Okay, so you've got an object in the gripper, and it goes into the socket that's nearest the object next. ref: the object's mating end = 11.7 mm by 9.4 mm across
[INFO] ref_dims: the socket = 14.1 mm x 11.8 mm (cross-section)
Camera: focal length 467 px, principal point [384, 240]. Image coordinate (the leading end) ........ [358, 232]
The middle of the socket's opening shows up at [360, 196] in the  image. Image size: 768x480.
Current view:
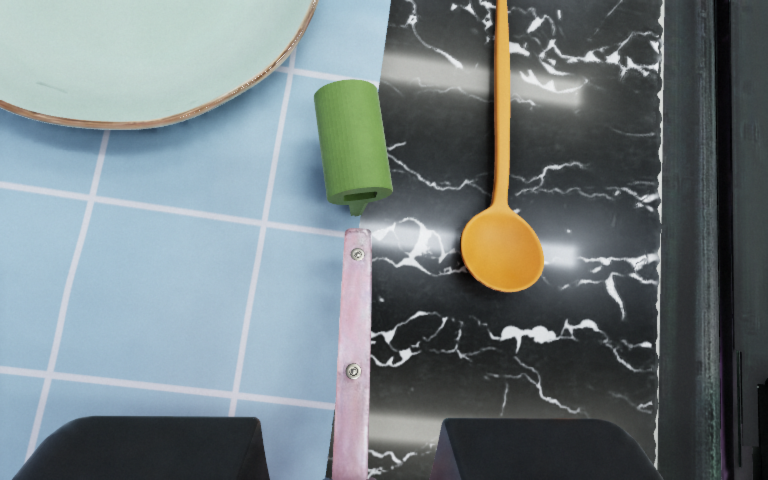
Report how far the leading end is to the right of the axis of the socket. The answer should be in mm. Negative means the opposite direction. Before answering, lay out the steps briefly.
Leading end at [358, 232], socket at [360, 196]
Gap along the axis ≈ 15.1 mm
Pushed straight in, it lands at [353, 197]
Its miss has a component of 6.8 px left
Scale that way ≈ 2.38 px/mm
Offset = 6.8 / 2.38 = 2.9 mm
=> -2.9
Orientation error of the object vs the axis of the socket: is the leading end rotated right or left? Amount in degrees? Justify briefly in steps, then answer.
Leading end at [358, 232]
50 mm back along its center line: [354, 352]
If it were straight, that would be at [375, 354]
The difference has a component of 19.3 px left
At about 2.62 px/mm, that's 19.3 / 2.62 = 7.4 mm
Its rear end leans asin(7.4 / 50) = 9° that way, so its leading end points right
=> 9° right
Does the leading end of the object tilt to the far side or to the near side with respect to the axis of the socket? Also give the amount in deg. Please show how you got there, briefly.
If it were straight, the object would be seen about 80° from end-on
It's seen about 61° from end-on
Its rear end leans 80 - 61 = 19° to the near side, so its leading end points to the far side
=> 19° to the far side
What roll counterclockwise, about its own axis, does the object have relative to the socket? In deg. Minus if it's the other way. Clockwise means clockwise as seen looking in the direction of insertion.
1
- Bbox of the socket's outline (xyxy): [343, 190, 377, 201]
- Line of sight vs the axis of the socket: 76°
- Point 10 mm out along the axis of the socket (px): [363, 219]
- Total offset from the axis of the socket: 2.9 mm
